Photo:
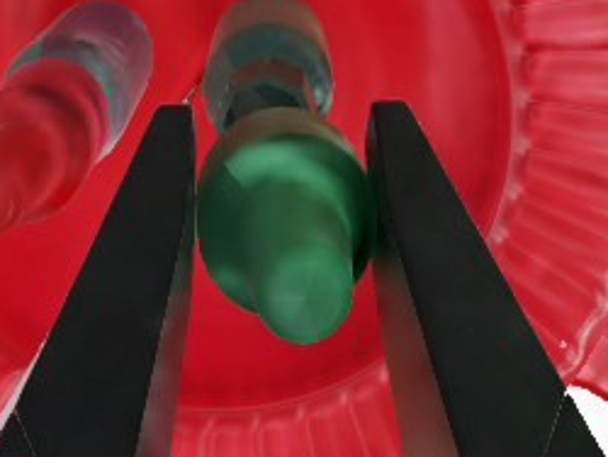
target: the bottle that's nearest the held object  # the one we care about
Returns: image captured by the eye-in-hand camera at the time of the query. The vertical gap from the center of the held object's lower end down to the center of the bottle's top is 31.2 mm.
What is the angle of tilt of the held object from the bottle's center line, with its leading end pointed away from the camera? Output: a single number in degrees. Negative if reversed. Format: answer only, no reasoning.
5
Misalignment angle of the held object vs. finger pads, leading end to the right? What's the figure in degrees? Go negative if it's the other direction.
0
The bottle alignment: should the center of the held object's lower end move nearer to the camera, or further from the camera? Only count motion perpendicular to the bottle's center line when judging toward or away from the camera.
Further
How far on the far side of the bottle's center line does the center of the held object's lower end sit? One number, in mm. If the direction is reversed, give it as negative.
-2.8
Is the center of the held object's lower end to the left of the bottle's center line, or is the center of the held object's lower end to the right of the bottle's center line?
Right
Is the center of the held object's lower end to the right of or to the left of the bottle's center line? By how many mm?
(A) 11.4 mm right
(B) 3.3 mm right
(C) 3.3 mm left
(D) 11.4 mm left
B
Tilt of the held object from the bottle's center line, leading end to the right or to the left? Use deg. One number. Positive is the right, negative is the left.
-3
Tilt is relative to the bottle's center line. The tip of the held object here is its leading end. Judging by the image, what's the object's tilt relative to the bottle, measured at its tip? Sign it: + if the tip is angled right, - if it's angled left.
-3°
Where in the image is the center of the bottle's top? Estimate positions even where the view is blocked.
[264, 125]
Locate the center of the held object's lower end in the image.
[279, 188]
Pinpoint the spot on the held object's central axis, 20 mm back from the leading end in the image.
[285, 249]
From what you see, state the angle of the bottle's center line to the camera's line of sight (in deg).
18
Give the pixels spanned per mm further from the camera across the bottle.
6.5
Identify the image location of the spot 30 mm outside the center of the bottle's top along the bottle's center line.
[250, 203]
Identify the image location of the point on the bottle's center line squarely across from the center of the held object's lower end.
[249, 207]
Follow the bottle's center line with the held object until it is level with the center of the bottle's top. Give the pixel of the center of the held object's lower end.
[288, 110]
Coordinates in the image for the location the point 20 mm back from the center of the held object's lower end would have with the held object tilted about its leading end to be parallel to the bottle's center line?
[271, 266]
